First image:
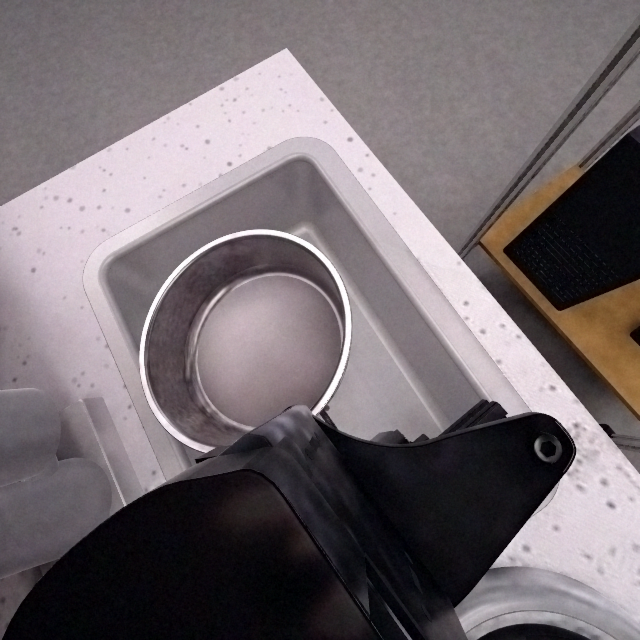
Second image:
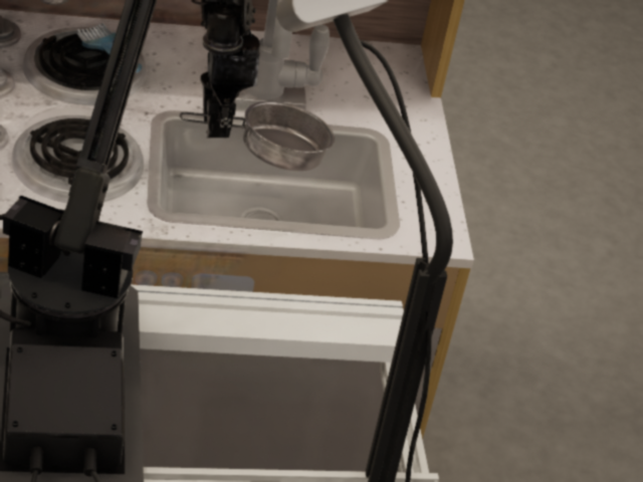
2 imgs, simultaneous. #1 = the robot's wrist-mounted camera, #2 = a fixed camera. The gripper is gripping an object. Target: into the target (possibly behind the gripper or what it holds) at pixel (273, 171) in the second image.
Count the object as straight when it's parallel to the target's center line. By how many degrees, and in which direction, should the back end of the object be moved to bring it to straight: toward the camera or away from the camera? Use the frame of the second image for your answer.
8.8°, toward the camera
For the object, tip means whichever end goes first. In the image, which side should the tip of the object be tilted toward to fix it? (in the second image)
Right
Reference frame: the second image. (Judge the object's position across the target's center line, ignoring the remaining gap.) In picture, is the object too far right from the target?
Yes
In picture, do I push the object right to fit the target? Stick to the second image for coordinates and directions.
No
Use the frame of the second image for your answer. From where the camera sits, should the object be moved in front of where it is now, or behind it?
in front
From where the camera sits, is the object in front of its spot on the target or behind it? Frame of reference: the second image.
behind
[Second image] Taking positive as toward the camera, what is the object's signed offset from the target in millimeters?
-7 mm
